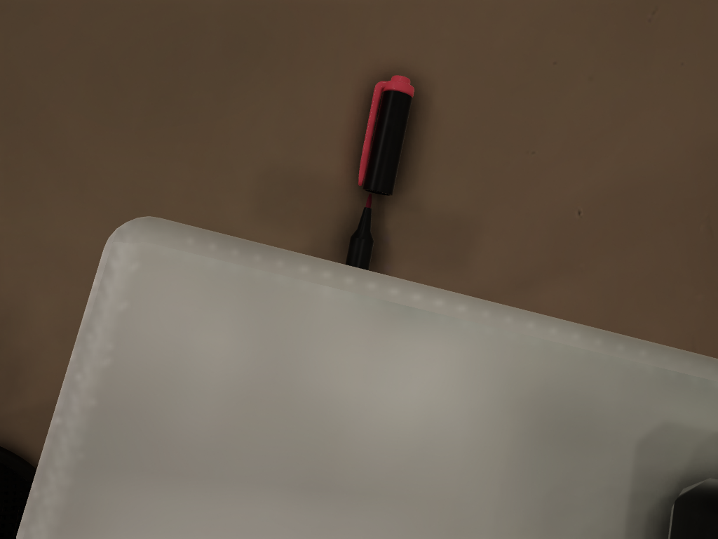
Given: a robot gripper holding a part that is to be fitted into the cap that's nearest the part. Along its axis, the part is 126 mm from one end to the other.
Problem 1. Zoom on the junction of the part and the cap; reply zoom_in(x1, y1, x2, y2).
zoom_in(330, 160, 440, 270)
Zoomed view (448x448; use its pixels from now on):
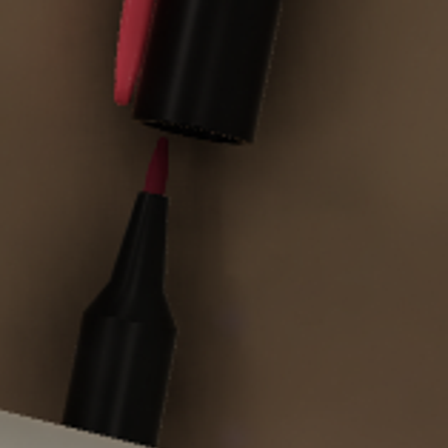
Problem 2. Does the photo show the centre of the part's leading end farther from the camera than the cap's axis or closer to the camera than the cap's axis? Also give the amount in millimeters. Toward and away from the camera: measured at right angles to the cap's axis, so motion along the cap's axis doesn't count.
Unclear from this view: somewhere between 8 mm closer and 5 mm farther. A closer look or another angle would help.
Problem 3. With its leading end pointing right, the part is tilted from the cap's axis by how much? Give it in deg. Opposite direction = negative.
-1.3
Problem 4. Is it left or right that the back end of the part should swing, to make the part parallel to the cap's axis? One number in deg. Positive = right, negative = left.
-1.3
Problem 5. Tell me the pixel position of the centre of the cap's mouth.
(192, 133)
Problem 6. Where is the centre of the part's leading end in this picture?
(164, 136)
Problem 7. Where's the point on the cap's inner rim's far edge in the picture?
(190, 137)
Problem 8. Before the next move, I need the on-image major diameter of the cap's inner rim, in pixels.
104
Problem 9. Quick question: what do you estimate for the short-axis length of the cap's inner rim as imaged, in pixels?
9
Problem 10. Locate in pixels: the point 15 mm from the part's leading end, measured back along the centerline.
(132, 311)
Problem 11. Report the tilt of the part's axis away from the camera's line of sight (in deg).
85.0
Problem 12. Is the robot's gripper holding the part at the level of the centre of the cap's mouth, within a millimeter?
yes
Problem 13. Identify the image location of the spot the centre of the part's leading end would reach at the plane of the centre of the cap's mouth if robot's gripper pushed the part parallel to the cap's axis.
(165, 129)
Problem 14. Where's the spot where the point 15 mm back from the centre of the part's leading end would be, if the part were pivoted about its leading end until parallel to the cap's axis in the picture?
(128, 310)
